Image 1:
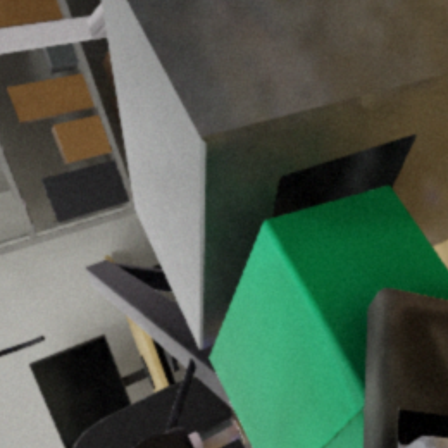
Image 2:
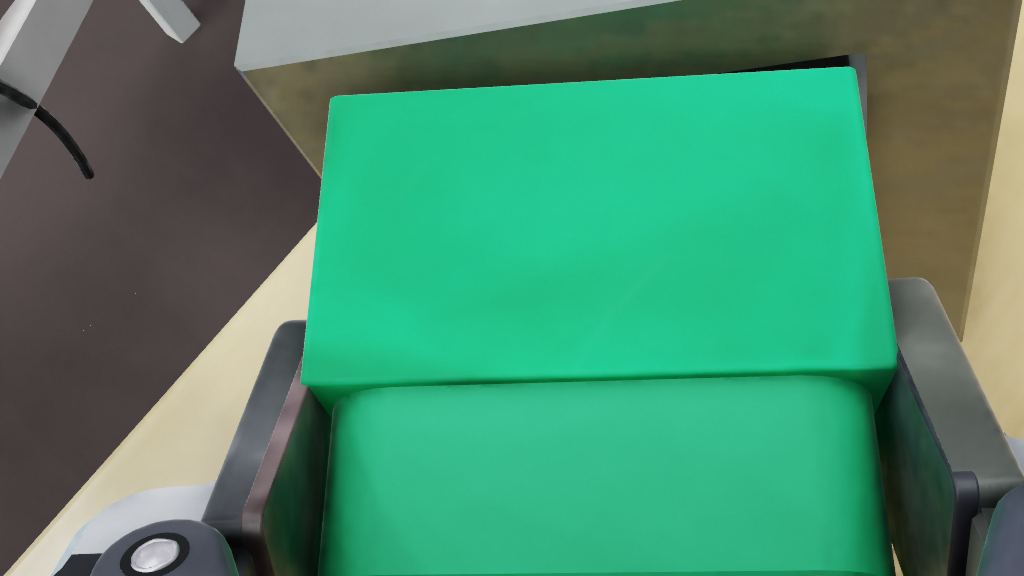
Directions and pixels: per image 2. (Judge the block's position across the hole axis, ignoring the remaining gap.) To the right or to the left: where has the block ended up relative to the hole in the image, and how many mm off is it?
To the left, 5.2 mm
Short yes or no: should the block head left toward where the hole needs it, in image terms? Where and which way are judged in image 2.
No
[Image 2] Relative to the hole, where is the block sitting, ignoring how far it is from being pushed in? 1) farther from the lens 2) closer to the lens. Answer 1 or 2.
2
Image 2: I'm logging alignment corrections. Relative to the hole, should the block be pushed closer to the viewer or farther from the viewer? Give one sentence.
It should be pushed farther from the viewer.
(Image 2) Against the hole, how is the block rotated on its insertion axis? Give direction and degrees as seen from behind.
Clockwise 9°
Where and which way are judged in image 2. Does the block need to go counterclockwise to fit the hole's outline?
Yes
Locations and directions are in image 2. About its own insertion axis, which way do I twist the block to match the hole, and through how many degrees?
Counterclockwise, through 9 degrees.
